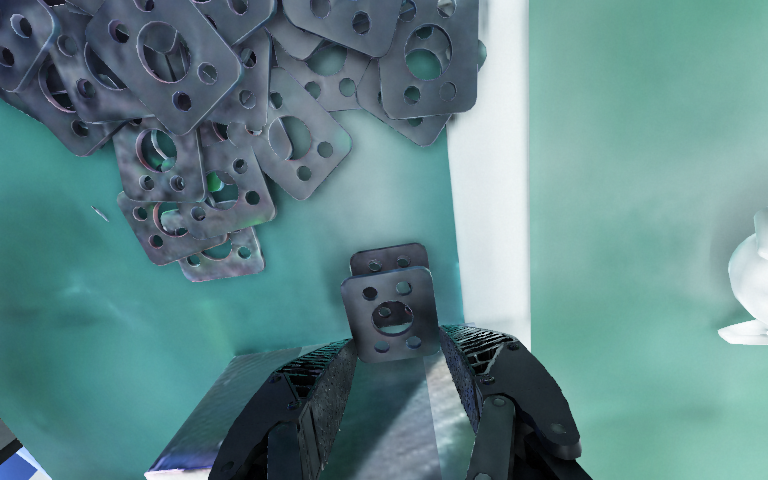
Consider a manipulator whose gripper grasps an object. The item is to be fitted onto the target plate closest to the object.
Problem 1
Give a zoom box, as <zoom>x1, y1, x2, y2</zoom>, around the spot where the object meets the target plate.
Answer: <zoom>290, 220, 470, 400</zoom>
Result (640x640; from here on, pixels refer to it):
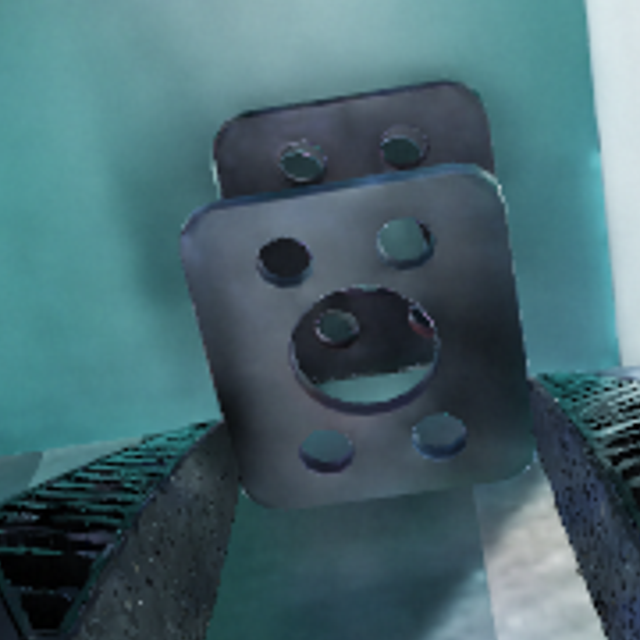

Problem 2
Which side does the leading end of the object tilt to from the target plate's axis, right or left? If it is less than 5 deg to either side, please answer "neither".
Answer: neither

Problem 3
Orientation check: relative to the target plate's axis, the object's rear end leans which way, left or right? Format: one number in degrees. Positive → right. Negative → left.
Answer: 0

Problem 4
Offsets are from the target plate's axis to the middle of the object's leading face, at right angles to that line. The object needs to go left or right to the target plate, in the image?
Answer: Right

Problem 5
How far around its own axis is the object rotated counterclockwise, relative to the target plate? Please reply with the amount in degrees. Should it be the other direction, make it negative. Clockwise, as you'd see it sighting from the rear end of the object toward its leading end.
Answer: 0

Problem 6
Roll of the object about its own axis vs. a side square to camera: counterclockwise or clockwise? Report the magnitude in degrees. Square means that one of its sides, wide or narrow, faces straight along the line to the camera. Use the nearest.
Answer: 9 deg counterclockwise

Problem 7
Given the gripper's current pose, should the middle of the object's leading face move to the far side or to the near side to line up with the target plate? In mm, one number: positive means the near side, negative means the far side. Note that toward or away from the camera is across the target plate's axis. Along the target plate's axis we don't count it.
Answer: +3.1

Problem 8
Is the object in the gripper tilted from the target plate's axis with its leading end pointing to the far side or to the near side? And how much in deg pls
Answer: 0 deg
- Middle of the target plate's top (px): [368, 242]
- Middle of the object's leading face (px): [364, 342]
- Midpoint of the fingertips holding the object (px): [380, 416]
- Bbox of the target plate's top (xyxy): [202, 76, 522, 389]
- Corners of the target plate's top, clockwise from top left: [202, 122], [484, 76], [522, 354], [266, 389]
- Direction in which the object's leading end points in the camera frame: [0.02, -0.31, 0.95]
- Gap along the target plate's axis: 27.9 mm
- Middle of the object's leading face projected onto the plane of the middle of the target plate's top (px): [363, 257]
